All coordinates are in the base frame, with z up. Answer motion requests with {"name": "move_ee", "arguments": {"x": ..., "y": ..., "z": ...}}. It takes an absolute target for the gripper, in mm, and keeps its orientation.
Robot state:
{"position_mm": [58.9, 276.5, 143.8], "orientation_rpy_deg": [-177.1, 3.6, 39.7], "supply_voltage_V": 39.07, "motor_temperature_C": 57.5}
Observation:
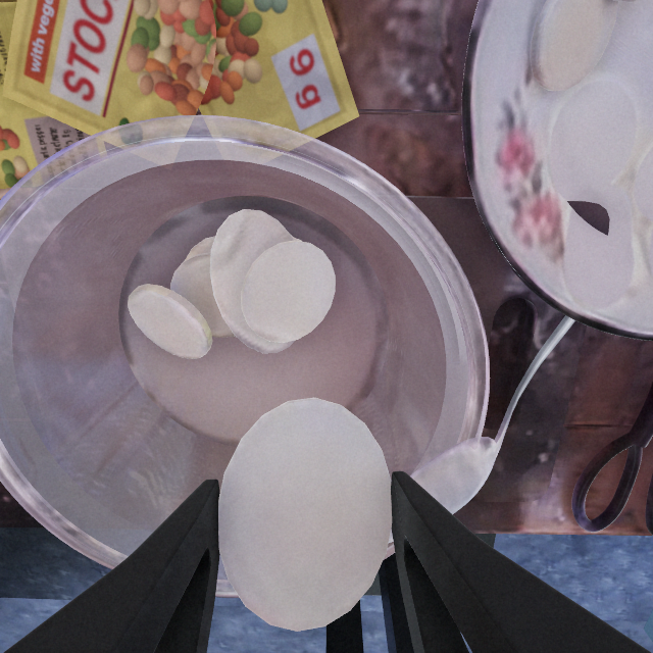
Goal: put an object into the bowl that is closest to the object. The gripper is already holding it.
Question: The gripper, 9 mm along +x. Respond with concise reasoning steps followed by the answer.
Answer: Now at [58.9, 276.5, 143.8]
Move by [9.0, 0.0, 0.0]
x: 58.9 + 9.0 = 67.9
y: 276.5 + 0.0 = 276.5
z: 143.8 + 0.0 = 143.8
Answer: {"name": "move_ee", "arguments": {"x": 67.9, "y": 276.5, "z": 143.8}}

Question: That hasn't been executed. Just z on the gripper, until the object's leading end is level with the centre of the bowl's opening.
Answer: {"name": "move_ee", "arguments": {"x": 58.9, "y": 276.5, "z": 101.9}}
